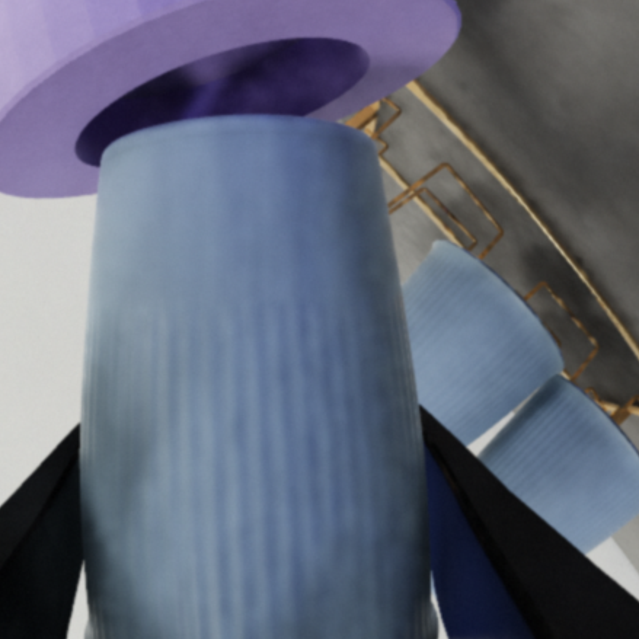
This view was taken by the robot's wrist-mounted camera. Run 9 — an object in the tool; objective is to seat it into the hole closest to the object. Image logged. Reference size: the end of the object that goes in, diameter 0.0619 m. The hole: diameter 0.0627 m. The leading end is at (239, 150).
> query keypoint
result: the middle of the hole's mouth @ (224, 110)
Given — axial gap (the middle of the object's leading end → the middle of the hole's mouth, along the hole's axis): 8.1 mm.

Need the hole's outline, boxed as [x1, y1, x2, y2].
[76, 38, 369, 167]

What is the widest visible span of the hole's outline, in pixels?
309 px

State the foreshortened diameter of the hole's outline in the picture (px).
91 px

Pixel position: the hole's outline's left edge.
(83, 162)

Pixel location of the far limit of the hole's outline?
(235, 143)

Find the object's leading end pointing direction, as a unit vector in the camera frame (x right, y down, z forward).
[-0.04, -0.99, -0.12]

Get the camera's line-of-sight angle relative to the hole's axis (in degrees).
73.1°

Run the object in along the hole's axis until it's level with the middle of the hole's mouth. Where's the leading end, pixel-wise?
(227, 115)

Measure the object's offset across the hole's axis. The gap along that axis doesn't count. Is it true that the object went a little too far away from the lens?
Yes

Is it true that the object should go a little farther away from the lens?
No

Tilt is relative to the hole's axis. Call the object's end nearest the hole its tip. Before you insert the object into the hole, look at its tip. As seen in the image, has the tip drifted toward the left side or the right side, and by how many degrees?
The right side, 15.9 degrees

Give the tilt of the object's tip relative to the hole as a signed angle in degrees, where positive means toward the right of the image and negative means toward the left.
+15.9°

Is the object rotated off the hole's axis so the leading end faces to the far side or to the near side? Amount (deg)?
Far side, 0.5°
